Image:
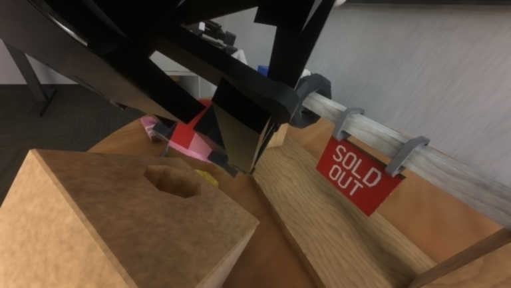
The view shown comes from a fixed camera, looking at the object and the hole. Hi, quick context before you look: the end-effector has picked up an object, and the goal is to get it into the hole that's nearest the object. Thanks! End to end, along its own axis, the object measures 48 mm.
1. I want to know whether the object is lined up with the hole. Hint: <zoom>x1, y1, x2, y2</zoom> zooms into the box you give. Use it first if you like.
<zoom>70, 0, 310, 240</zoom>
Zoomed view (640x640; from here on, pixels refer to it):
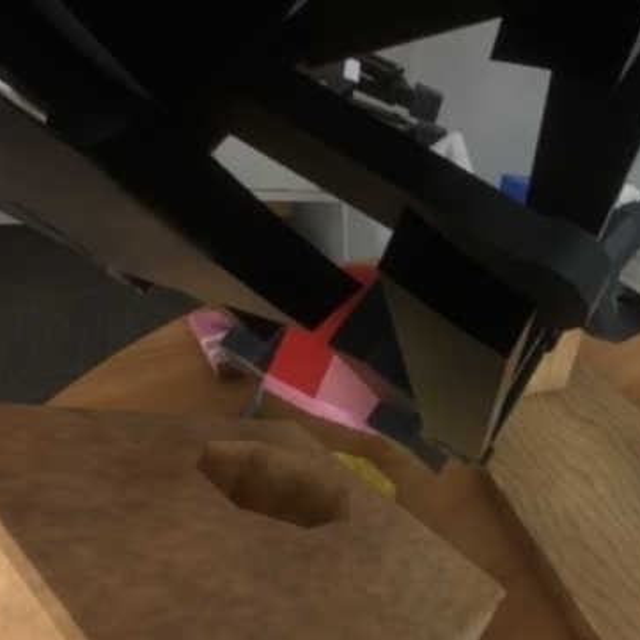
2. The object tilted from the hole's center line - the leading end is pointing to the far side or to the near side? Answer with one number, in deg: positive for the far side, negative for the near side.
-6
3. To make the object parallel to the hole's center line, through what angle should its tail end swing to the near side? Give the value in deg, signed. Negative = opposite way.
6
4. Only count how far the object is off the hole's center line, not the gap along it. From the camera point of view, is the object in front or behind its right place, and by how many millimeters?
Behind, 1.6 mm
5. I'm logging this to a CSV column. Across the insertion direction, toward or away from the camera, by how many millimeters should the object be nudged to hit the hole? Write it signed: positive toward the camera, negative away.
1.6
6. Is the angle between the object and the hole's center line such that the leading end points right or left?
right
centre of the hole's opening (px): [280, 479]
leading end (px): [334, 408]
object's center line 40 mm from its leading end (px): [436, 182]
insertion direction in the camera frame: [-0.50, 0.86, 0.05]
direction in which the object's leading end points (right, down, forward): [-0.41, 0.91, -0.02]
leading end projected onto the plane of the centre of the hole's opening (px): [293, 480]
